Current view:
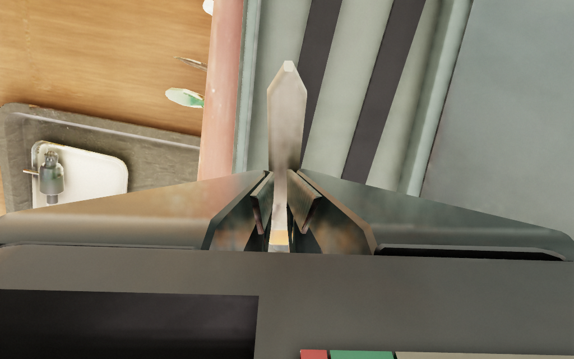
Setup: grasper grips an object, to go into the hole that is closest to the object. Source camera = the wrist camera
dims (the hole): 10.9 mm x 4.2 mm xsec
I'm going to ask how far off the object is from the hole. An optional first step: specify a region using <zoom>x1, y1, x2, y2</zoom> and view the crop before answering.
<zoom>250, 170, 360, 280</zoom>
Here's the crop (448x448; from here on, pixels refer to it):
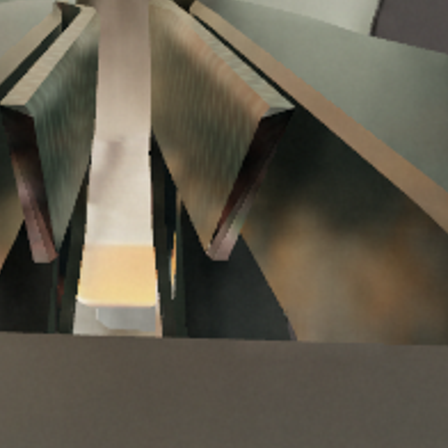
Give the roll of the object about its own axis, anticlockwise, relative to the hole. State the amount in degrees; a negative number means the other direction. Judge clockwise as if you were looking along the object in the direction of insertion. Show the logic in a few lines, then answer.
Across its leading end, its midline runs from [71, 290] to [170, 291]
Matched to the hole, that would run from [71, 287] to [170, 294]
So it's rolled about 4° anticlockwise
=> 4
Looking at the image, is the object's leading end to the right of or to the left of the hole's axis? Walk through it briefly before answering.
Leading end at [120, 290], hole at [149, 312]
Gap along the axis ≈ 5.0 mm
Pushed straight in, it lands at [119, 315]
Its miss has a component of 29.4 px to the left
Scale that way ≈ 9.66 px/mm
Offset = 29.4 / 9.66 = 3.0 mm
=> left
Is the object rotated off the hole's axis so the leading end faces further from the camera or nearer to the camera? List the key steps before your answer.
If it were straight, the object would be seen about 30° from end-on
It's seen about 24° from end-on
Its back end leans 30 - 24 = 6° nearer to the camera, so its leading end points further from the camera
=> further
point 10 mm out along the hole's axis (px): [153, 261]
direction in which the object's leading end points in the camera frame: [-0.04, 0.55, 0.83]
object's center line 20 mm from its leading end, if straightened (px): [126, 177]
